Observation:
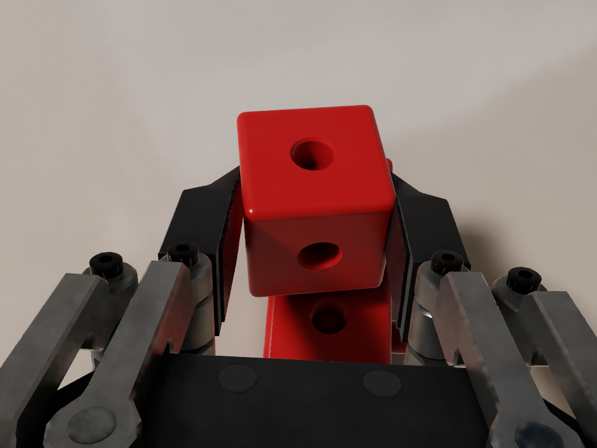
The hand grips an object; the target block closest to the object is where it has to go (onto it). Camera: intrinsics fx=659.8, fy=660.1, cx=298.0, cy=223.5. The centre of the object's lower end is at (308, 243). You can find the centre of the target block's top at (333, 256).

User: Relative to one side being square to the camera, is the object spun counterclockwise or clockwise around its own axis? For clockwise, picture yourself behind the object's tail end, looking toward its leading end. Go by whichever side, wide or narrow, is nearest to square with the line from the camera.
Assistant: counterclockwise

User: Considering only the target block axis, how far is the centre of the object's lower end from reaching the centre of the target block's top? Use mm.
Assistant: 8 mm

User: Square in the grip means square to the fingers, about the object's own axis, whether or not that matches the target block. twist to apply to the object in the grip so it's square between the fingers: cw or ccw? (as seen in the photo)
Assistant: cw

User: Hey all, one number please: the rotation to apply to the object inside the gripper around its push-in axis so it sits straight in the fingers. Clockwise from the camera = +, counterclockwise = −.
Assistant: 8°

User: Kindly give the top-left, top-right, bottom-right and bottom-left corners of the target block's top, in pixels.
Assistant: (284, 150), (392, 156), (390, 381), (263, 372)

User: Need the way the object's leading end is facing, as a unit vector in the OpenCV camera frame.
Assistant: [-0.02, 0.63, 0.78]

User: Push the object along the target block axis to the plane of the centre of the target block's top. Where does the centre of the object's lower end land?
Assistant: (308, 253)

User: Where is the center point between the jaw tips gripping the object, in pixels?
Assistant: (314, 169)

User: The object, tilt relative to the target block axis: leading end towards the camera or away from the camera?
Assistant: towards

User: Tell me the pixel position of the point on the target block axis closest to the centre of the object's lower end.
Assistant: (334, 246)

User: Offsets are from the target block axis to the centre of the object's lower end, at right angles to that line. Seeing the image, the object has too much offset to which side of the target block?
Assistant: The left

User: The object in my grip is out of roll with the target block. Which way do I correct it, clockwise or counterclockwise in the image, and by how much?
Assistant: Clockwise, by 10°.
